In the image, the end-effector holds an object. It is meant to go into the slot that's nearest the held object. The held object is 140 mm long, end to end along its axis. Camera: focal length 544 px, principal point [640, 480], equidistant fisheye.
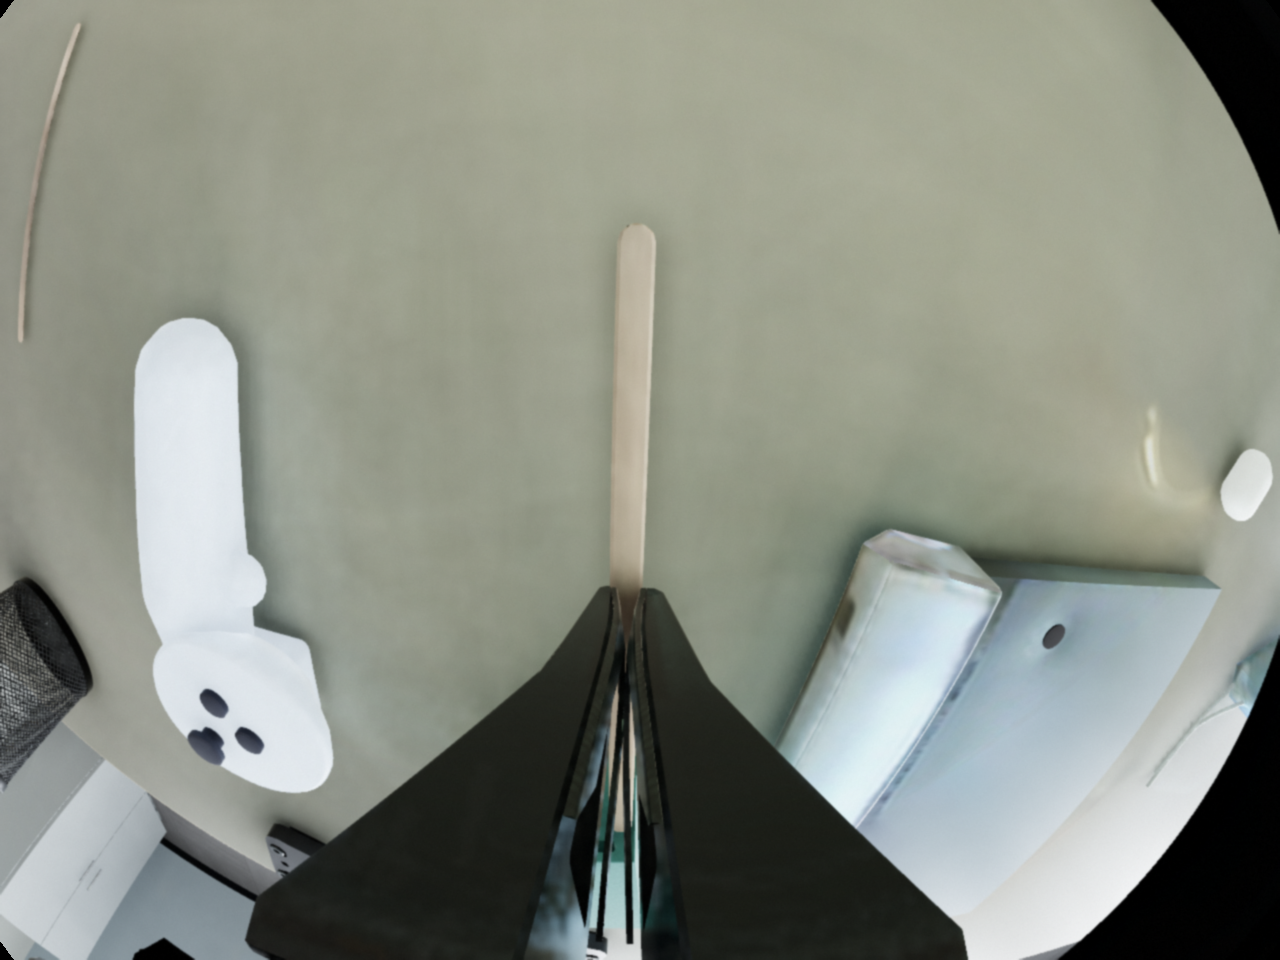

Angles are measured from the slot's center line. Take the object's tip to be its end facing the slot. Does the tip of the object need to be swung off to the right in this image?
Yes.
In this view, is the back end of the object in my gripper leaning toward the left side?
No
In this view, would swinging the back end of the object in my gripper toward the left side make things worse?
No
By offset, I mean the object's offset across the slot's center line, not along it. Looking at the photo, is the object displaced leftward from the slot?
No
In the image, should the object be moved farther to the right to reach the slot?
No
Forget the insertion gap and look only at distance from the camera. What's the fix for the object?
Move it toward the camera.
